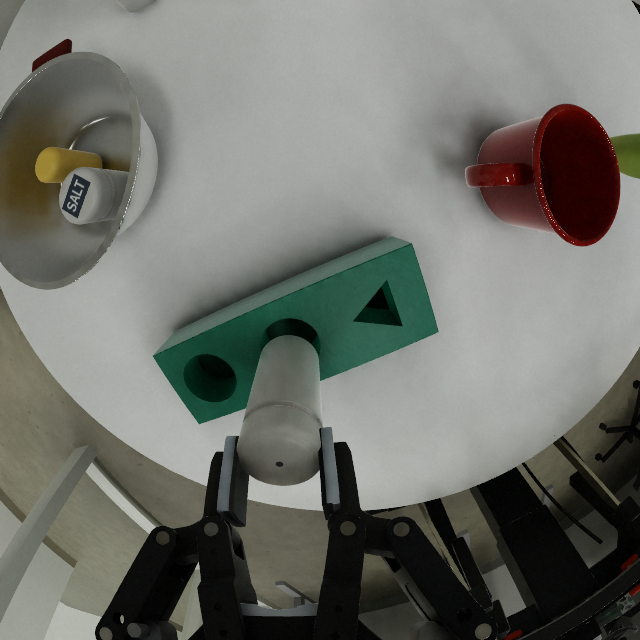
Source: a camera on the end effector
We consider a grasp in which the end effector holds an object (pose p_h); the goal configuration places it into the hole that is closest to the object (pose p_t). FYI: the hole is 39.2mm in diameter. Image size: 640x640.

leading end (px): (289, 360)
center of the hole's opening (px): (290, 346)
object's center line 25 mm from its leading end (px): (287, 381)
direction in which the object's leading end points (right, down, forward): [-0.03, -0.38, 0.92]
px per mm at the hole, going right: 1.6
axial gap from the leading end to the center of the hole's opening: 6.2 mm
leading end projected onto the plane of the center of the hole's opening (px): (289, 355)
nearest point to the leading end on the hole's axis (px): (289, 351)
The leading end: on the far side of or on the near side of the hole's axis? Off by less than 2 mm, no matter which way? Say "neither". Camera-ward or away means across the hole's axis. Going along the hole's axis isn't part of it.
far side
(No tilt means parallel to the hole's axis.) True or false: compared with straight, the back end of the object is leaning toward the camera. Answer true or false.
false
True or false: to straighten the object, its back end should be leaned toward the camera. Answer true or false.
true
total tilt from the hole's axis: 2 degrees
